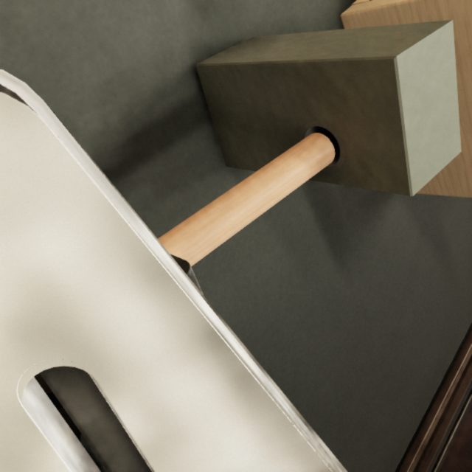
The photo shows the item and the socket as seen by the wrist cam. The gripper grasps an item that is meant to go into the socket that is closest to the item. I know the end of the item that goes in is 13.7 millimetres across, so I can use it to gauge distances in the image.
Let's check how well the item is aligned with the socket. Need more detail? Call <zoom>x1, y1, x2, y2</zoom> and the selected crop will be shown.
<zoom>210, 100, 370, 260</zoom>
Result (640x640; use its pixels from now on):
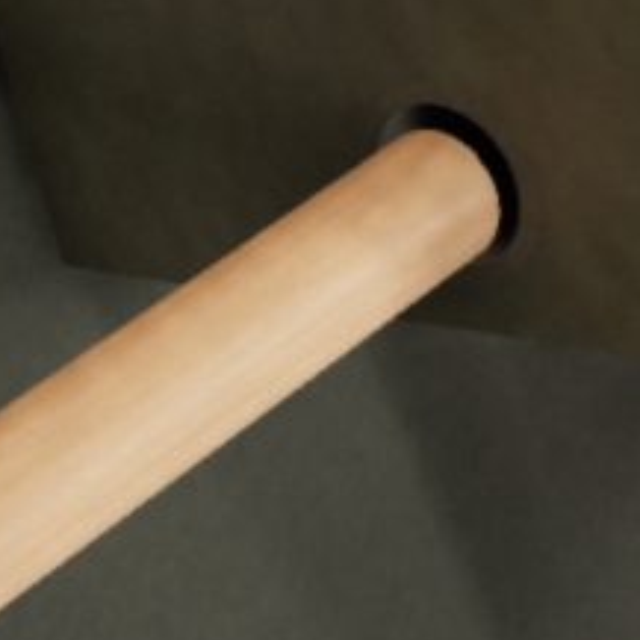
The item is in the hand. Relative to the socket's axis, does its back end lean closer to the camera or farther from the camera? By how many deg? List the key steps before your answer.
If it were straight, the item would be seen about 46° from end-on
It's seen about 49° from end-on
Its back end leans 49 - 46 = 3° farther from the camera, so its leading end points closer to the camera
Answer: Farther, 3°
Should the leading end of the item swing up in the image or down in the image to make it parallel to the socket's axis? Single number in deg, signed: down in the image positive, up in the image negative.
0
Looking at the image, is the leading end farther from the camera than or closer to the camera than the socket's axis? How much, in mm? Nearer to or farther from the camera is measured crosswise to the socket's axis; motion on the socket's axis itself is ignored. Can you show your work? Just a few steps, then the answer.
Leading end at (451, 187), socket at (446, 186)
Gap along the axis ≈ 2.0 mm
Pushed straight in, it lands at (463, 178)
Its miss has a component of 18.5 px closer to the camera
Scale that way ≈ 7.25 px/mm
Offset = 18.5 / 7.25 = 2.6 mm
Answer: Closer, 2.6 mm
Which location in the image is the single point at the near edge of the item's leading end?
(490, 159)
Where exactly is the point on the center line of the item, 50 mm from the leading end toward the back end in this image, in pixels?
(87, 447)
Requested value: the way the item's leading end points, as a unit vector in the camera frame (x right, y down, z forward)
[0.71, -0.53, 0.47]
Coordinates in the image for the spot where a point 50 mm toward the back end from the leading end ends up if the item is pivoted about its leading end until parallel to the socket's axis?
(101, 436)
